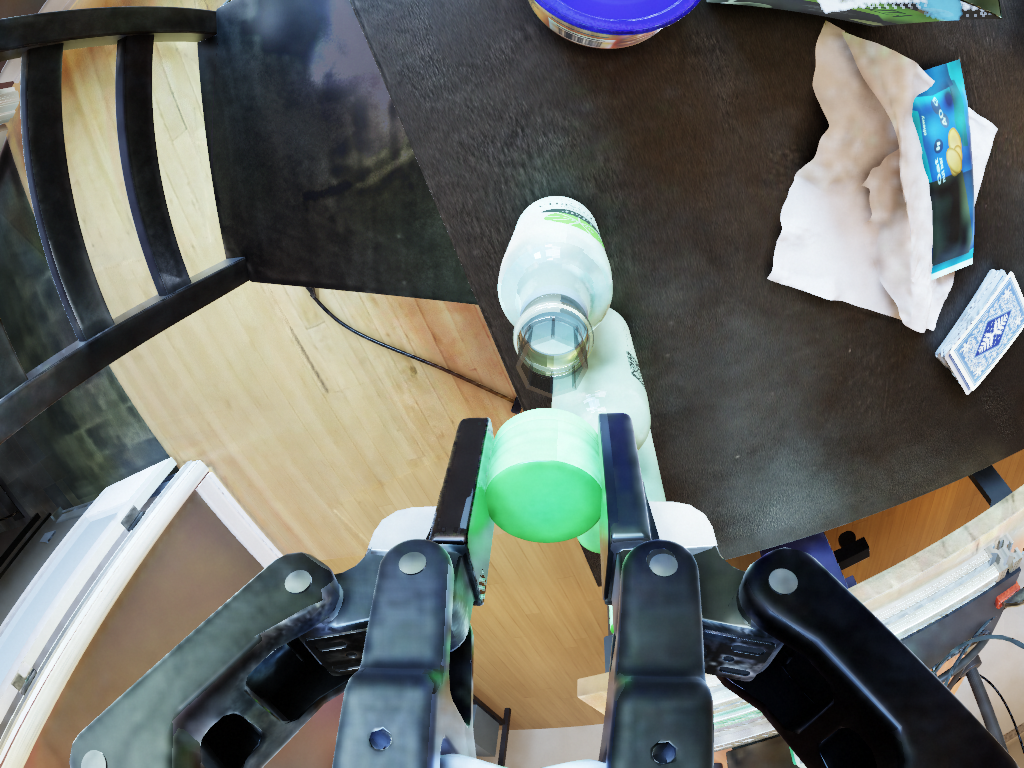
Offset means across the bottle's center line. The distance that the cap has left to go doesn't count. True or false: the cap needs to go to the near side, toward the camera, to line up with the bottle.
True

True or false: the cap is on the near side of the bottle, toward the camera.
False

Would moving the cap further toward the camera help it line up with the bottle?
Yes
